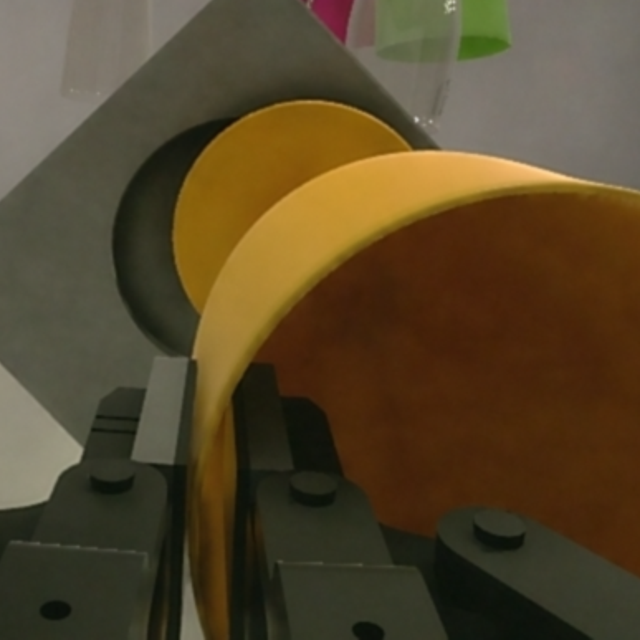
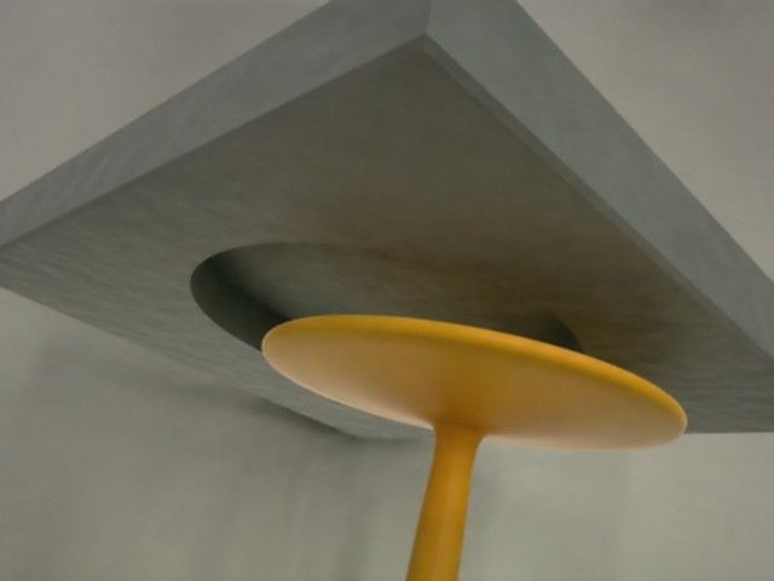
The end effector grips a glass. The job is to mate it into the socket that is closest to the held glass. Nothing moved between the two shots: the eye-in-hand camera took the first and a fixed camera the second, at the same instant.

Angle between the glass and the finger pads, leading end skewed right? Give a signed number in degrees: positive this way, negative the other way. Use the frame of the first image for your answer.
-5
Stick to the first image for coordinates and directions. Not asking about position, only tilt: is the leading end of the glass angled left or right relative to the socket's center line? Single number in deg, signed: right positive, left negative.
+1
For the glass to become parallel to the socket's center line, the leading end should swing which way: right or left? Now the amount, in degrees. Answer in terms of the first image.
Left, 1 degree
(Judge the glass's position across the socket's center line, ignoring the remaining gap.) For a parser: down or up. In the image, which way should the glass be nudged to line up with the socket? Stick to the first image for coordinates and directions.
down
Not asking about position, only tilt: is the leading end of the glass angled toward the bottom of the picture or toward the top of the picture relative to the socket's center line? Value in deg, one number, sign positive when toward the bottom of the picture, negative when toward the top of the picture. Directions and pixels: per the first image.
-4
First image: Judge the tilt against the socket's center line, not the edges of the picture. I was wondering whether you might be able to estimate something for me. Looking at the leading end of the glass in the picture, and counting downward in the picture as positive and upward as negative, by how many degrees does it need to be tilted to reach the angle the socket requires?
+4°
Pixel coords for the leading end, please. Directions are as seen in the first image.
(306, 233)
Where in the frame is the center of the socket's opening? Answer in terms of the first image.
(242, 247)
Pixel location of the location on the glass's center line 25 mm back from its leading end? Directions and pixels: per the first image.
(322, 254)
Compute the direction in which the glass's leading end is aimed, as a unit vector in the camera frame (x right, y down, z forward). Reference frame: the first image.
[-0.03, -0.09, 1.00]
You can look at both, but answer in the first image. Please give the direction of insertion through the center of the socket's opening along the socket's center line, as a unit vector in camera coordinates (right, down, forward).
[-0.04, -0.02, 1.00]
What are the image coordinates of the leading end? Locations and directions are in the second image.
(466, 387)
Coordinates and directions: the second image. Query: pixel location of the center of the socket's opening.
(383, 336)
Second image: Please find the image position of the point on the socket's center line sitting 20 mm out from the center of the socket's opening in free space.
(362, 436)
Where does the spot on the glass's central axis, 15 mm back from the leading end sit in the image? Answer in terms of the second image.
(451, 468)
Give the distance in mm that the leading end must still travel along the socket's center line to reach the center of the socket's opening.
8.5 mm
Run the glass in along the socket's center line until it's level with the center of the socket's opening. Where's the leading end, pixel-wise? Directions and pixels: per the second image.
(473, 343)
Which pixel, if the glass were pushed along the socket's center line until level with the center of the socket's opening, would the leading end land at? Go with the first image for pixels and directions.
(301, 229)
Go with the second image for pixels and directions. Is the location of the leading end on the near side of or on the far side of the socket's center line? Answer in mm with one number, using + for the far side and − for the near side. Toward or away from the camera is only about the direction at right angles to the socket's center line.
-5.7
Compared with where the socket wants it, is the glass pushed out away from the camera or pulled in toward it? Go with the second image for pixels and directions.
Pulled in
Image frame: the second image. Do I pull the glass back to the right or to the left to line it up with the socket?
left
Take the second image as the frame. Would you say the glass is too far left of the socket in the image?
No
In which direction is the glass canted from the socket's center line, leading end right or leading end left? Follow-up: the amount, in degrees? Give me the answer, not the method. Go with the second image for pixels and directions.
Right, 1 degree
